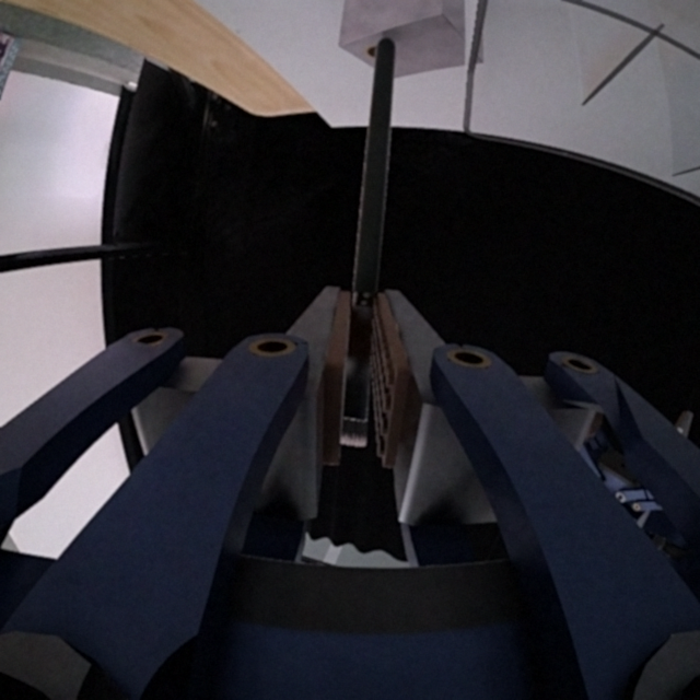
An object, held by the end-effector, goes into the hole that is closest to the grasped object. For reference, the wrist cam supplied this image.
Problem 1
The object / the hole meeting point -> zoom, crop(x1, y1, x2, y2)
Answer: crop(340, 0, 450, 110)
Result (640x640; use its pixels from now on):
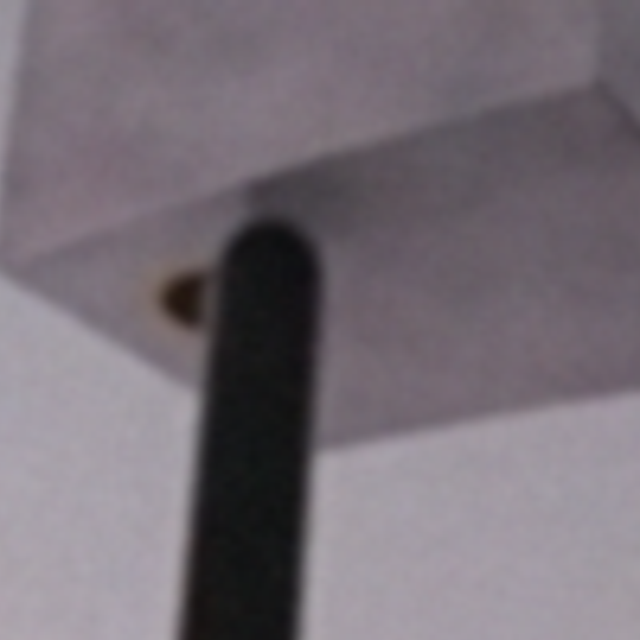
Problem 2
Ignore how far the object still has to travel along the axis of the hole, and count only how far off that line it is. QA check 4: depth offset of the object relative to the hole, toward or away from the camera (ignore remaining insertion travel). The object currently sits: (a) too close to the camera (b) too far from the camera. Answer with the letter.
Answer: a
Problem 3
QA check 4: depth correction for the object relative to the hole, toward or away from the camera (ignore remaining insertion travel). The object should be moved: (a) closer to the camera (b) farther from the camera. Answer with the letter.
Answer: b
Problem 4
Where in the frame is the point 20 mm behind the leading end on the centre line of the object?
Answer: (256, 426)
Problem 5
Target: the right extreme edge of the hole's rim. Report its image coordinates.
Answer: (304, 311)
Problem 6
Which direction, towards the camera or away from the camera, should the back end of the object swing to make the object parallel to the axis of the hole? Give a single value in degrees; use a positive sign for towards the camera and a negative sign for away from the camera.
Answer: -10
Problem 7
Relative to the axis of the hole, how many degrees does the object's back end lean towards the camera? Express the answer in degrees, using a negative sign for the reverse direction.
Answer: 10
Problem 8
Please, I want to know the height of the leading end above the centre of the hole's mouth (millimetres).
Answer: 1.5
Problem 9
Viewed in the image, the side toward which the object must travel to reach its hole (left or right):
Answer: Left
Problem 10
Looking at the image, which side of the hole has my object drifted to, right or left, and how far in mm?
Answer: Right, 2.4 mm
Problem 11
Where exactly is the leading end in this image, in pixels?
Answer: (272, 222)
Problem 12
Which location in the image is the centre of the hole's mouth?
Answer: (230, 304)
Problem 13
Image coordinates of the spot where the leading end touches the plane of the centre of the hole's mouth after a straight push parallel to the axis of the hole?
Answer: (274, 206)
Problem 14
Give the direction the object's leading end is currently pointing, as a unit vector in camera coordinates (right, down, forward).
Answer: [0.09, -0.99, -0.12]
